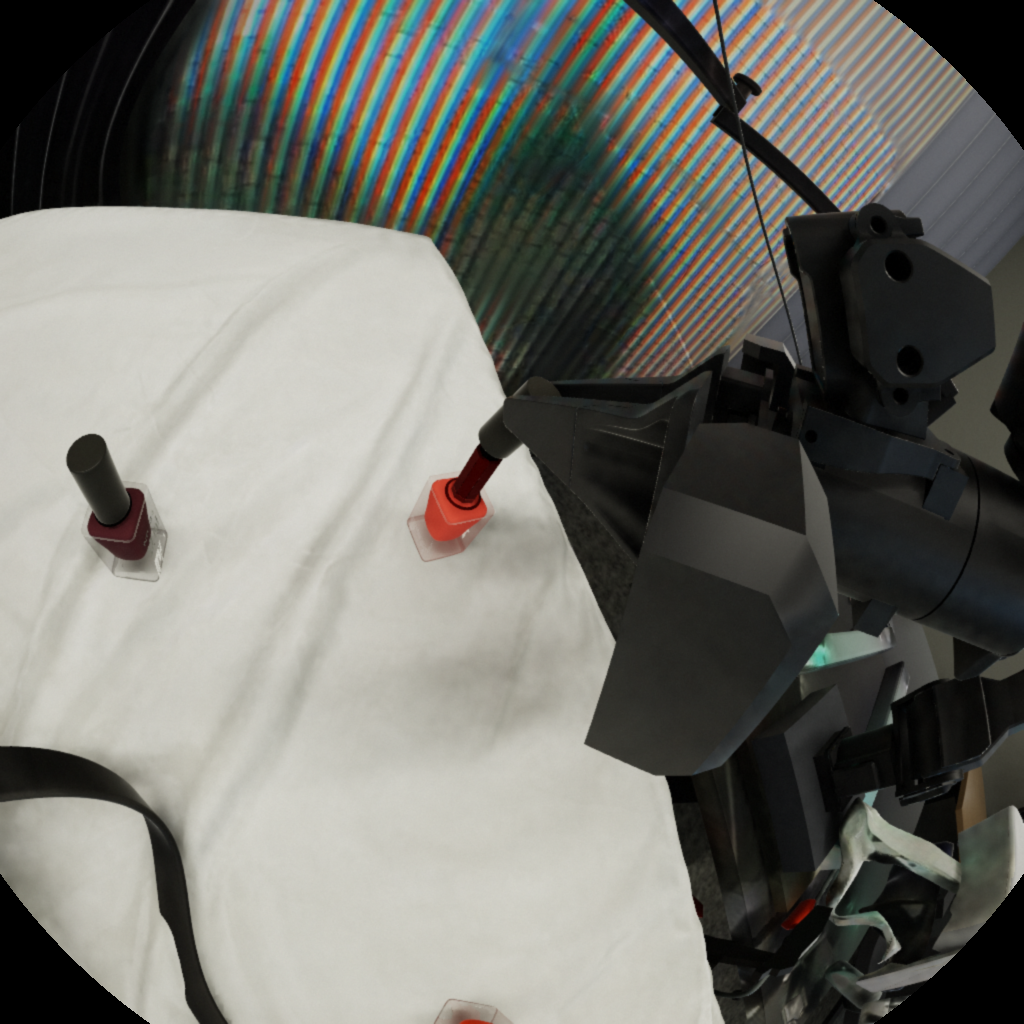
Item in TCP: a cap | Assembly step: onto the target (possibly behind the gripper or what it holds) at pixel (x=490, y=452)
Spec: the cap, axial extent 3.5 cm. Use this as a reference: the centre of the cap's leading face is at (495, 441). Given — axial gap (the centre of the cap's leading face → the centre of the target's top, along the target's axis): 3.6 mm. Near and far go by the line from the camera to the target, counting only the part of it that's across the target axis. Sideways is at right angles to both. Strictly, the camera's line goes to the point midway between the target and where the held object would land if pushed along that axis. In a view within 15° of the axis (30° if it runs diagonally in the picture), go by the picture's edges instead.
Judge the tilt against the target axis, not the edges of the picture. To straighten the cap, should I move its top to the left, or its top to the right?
Top to the left
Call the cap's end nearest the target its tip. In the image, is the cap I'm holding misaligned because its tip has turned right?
No
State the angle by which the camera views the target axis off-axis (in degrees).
46.6
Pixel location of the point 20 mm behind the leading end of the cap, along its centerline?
(523, 415)
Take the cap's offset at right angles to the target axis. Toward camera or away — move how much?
3.4 mm toward the camera.
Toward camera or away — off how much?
3.4 mm away from the camera.
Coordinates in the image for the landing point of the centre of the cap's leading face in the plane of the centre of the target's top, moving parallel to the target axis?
(491, 446)
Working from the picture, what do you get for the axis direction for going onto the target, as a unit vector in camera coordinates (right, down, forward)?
[-0.44, 0.51, 0.74]
